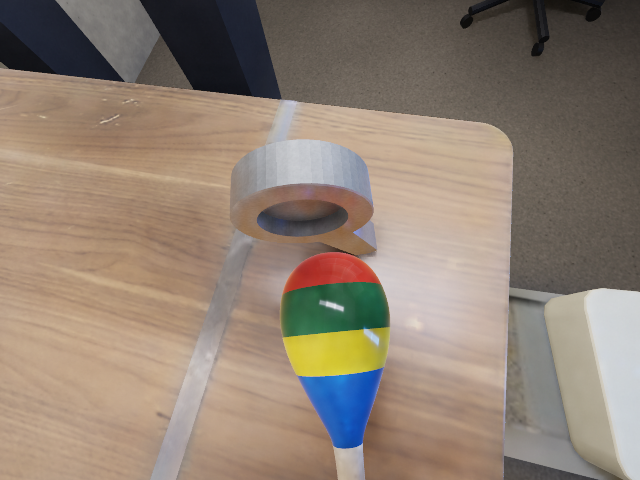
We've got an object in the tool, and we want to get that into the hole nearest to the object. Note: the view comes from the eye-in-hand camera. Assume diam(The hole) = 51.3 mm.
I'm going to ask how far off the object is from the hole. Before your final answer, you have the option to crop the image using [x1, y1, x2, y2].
[110, 110, 480, 480]
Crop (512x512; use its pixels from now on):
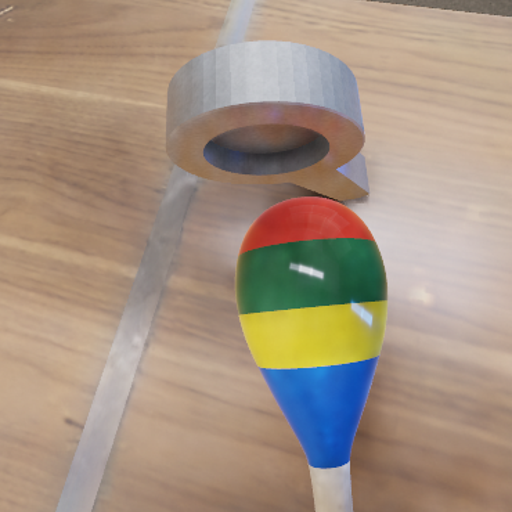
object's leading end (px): (301, 201)
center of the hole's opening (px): (267, 153)
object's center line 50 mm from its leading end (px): (315, 333)
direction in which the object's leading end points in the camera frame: [-0.09, -0.94, 0.32]

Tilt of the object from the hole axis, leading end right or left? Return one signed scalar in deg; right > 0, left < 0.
-1

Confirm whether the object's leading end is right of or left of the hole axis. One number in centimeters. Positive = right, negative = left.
1.26

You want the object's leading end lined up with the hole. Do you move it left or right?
left
